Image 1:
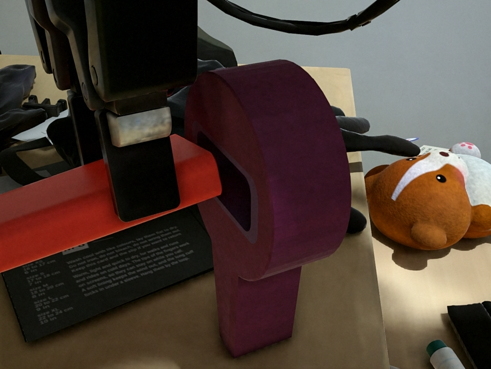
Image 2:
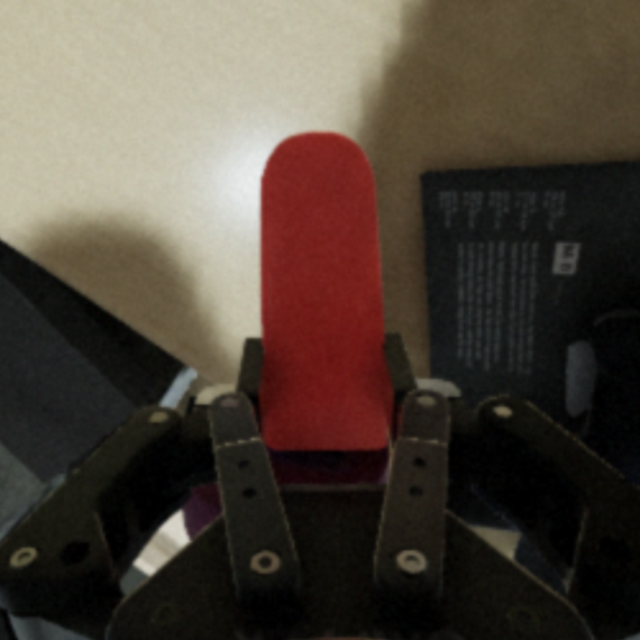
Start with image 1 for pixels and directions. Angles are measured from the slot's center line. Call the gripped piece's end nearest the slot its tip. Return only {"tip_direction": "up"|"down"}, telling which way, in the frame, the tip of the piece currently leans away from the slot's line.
{"tip_direction": "up"}
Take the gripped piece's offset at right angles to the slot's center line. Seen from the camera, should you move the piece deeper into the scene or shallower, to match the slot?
Shallower
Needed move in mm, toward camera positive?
14.5 mm
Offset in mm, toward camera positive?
-14.5 mm
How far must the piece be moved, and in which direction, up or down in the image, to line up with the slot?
8.1 mm down
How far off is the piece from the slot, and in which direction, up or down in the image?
8.1 mm up
